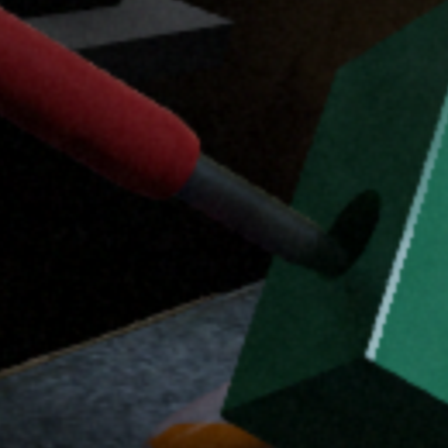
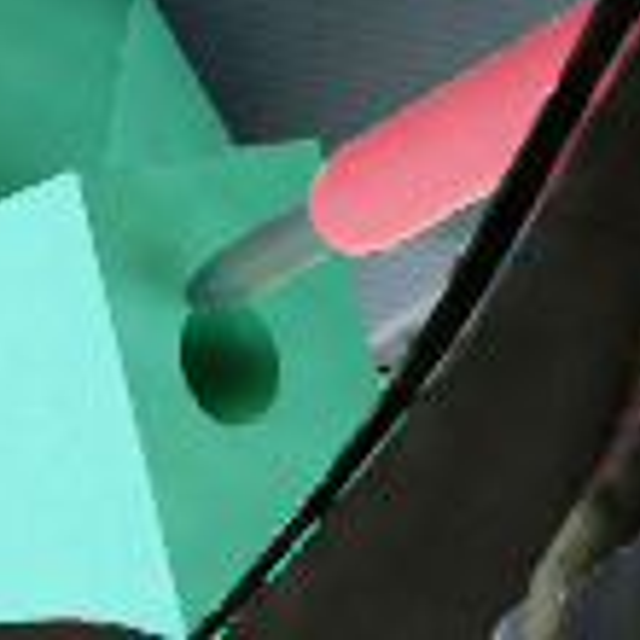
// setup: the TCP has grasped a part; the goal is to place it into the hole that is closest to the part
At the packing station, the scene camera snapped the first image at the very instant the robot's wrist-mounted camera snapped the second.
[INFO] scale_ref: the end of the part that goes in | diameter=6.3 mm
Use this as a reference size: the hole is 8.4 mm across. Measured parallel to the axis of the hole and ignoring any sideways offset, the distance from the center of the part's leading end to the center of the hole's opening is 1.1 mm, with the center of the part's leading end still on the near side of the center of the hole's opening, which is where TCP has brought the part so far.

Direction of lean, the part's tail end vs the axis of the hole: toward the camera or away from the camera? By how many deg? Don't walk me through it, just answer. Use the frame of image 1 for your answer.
toward, 10 deg

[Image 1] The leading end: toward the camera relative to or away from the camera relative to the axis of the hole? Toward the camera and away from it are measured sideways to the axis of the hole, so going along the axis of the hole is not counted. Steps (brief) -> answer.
Image 1: leading end at (340, 265), hole at (348, 235)
Image 2: leading end at (195, 295), hole at (230, 361)
Let g be the gap along the axis, d the offset away from image 1's camera, and s the offset downward in image 1
s ≈ 2.4 mm
In image 1 it looks -0.6 mm out along the axis: 0.93 g + 0.38 d = -0.6
In image 2 it looks -4.5 mm across the axis (down is positive): 0.59 d - 0.81 s = -4.5
Solving: g = 1.1 mm, d = -4.3 mm
=> toward
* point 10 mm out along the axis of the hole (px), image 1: (243, 175)
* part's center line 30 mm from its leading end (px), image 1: (32, 80)
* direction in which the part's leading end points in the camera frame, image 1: [0.82, 0.46, 0.35]
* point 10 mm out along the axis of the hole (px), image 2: (342, 317)
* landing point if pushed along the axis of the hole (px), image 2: (183, 301)
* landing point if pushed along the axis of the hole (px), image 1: (352, 272)

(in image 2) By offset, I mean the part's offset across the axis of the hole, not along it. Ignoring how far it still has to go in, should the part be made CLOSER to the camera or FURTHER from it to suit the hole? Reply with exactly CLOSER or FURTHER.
FURTHER

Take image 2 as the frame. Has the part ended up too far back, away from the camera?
No
